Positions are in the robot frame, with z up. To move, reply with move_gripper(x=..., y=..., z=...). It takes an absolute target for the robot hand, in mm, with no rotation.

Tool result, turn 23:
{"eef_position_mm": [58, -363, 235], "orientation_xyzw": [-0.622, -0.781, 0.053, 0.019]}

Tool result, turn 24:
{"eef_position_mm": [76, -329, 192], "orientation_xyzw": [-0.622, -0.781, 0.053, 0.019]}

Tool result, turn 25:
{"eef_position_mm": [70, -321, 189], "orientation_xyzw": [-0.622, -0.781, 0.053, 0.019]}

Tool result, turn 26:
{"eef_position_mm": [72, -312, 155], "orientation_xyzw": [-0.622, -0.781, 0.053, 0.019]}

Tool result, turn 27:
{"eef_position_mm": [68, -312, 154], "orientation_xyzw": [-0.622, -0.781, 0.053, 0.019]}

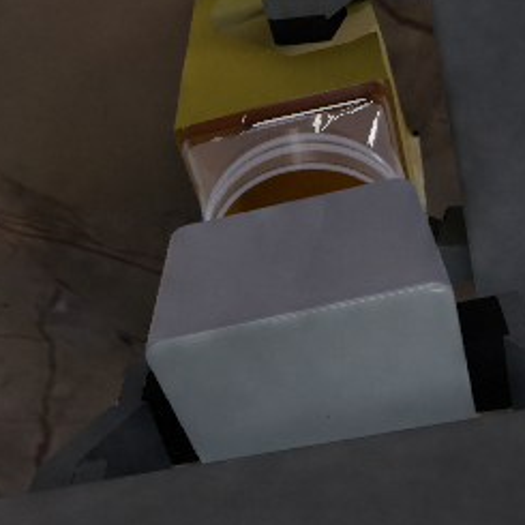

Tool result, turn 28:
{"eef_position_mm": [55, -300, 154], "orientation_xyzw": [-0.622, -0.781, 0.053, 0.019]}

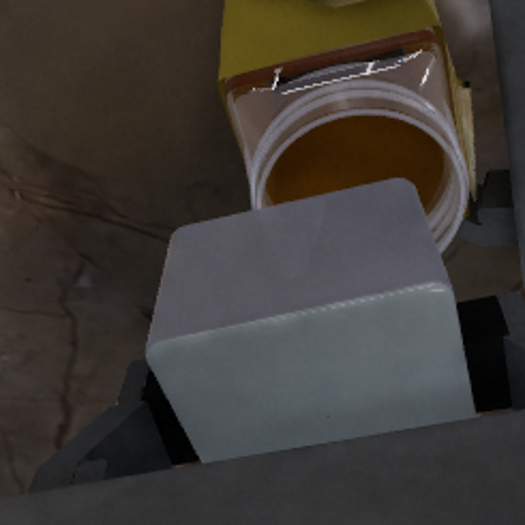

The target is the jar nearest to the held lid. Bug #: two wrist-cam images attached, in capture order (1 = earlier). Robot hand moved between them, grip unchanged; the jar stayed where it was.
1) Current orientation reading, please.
[-0.622, -0.781, 0.053, 0.019]
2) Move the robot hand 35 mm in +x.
move_gripper(x=90, y=-300, z=154)
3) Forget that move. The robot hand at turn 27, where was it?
[68, -312, 154]
